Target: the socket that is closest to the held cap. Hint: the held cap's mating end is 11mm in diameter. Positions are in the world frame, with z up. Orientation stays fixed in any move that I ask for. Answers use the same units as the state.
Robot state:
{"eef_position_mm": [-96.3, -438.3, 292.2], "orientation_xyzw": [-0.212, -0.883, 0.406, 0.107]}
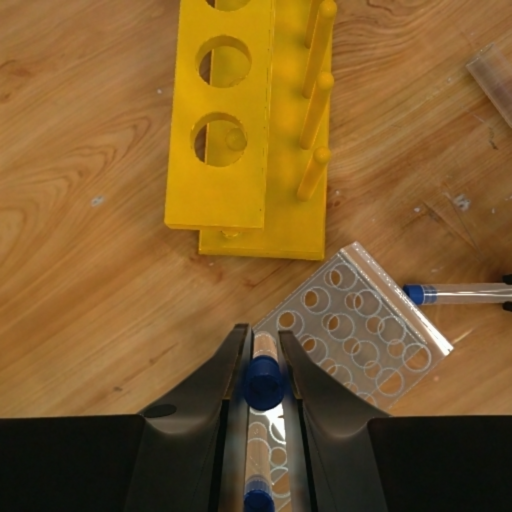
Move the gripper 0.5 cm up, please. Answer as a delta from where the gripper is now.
[0.0, 0.0, 5.0]
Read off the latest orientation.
[-0.212, -0.883, 0.406, 0.107]
